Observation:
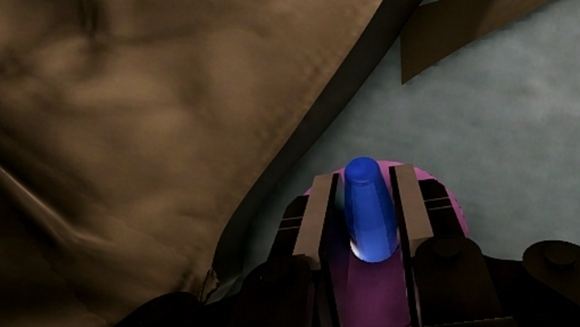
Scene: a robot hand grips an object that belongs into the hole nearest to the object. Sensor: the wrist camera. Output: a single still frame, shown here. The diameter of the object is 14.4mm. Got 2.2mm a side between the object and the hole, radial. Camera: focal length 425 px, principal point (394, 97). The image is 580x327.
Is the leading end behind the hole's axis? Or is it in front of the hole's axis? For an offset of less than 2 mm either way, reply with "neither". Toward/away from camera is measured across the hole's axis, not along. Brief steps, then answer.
Leading end at (374, 240), hole at (373, 233)
Gap along the axis ≈ 2.6 mm
Pushed straight in, it lands at (375, 244)
Its miss has a component of 11.7 px toward the viewer
Scale that way ≈ 2.96 px/mm
Offset = 11.7 / 2.96 = 4.0 mm
Answer: In front

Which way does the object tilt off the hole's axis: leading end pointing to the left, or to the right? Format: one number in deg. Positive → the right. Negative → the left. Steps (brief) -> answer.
Leading end at (374, 240)
30 mm back along its center line: (363, 177)
If it were straight, that would be at (363, 178)
The difference has a component of 0.4 px to the right
At about 3.99 px/mm, that's 0.4 / 3.99 = 0.1 mm
Its tail end leans asin(0.1 / 30) = 0° that way
Answer: 0

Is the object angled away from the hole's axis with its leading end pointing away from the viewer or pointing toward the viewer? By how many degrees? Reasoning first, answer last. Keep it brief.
If it were straight, the object would be seen about 30° from end-on
It's seen about 31° from end-on
Its tail end leans 31 - 30 = 1° away from the viewer, so its leading end points toward the viewer
Answer: Toward, 1°
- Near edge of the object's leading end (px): (379, 262)
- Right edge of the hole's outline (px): (402, 226)
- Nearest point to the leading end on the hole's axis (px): (372, 228)
